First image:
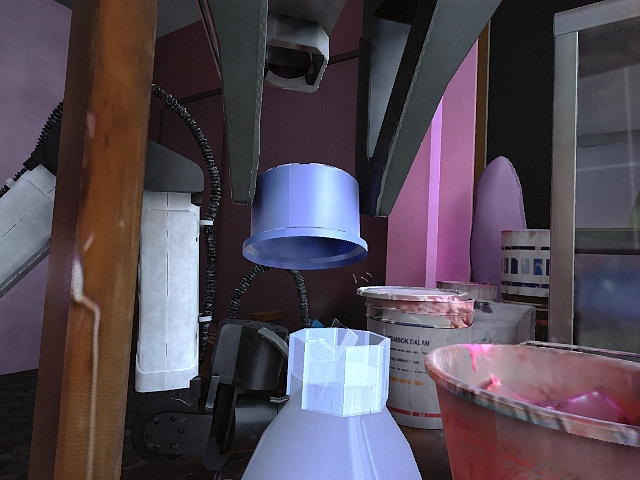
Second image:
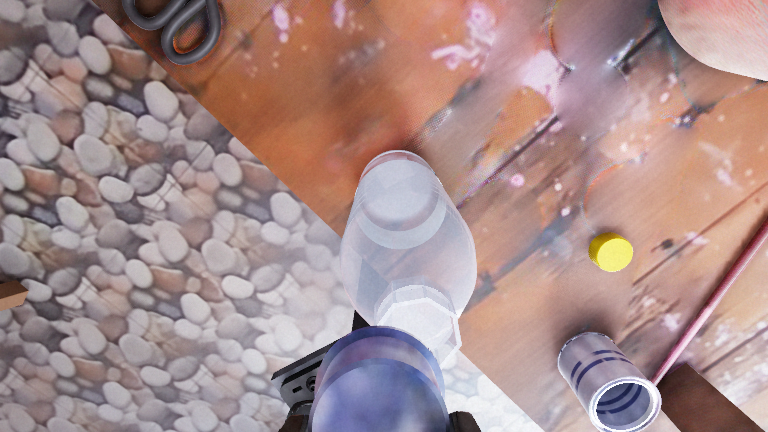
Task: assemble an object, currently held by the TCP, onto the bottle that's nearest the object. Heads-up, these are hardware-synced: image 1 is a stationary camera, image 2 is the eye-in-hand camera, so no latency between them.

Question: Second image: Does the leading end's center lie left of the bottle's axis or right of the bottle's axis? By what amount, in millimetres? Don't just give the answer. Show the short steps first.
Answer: Leading end at (379, 389), bottle at (418, 337)
Gap along the axis ≈ 21.6 mm
Pushed straight on, it lands at (380, 341)
Its miss has a component of 37.5 px left
Scale that way ≈ 3.26 px/mm
Offset = 37.5 / 3.26 = 11.5 mm
So: left, 11.5 mm

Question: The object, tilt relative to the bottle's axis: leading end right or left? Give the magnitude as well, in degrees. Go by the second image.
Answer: left, 1°

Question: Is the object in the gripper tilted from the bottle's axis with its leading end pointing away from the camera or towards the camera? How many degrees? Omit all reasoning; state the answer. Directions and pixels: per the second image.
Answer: away, 15°

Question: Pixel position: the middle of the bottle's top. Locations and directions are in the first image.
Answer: (340, 336)

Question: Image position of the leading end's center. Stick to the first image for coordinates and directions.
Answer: (305, 255)

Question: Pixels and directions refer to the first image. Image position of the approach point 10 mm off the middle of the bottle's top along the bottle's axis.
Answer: (342, 299)

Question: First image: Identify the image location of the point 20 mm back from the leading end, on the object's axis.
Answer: (305, 187)

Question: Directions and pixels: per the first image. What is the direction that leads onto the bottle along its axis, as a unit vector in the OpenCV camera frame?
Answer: [-0.05, 1.00, -0.05]

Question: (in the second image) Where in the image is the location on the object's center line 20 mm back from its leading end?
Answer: (378, 431)

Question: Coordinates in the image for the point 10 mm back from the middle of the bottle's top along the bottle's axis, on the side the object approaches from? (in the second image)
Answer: (420, 357)

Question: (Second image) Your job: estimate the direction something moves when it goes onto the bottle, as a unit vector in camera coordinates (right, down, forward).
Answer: [0.00, -0.28, 0.96]

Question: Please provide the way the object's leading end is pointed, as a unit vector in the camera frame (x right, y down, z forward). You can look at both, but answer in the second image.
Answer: [0.00, -0.02, 1.00]

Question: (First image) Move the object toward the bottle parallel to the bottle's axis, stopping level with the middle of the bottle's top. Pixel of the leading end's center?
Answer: (300, 337)

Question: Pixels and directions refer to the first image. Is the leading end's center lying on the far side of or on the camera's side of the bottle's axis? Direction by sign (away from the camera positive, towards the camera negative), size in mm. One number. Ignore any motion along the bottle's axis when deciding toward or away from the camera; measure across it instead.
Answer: -4.2

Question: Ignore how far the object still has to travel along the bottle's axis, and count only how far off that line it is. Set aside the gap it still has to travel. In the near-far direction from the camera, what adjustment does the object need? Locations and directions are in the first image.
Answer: Move it farther from the camera.

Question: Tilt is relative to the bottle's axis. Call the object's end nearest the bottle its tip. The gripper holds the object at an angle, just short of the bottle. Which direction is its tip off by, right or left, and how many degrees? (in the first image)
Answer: Right, 4 degrees

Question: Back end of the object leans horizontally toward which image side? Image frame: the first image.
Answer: Left
